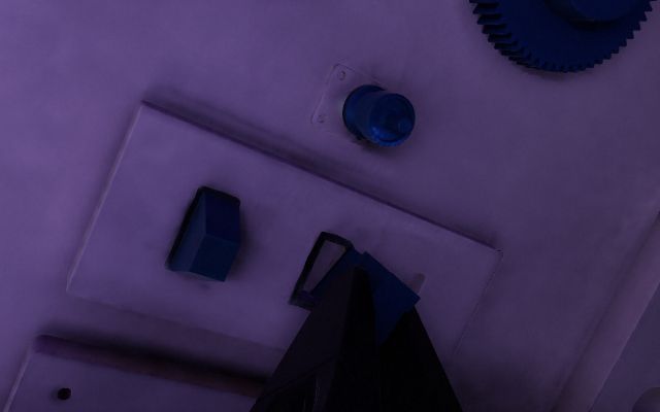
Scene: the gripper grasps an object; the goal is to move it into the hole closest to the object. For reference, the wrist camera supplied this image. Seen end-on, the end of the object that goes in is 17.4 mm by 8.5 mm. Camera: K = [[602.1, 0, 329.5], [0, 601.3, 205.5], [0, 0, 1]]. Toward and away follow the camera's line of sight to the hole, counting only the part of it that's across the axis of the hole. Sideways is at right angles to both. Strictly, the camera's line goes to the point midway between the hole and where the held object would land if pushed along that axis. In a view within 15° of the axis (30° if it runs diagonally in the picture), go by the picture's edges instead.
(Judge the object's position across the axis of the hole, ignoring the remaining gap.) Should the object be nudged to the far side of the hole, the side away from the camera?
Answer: No
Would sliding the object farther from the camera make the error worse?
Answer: Yes
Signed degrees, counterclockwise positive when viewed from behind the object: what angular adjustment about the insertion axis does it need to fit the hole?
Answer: +17
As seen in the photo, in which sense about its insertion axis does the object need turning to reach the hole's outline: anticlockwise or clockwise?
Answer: anticlockwise
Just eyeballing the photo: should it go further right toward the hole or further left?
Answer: It should go further left.
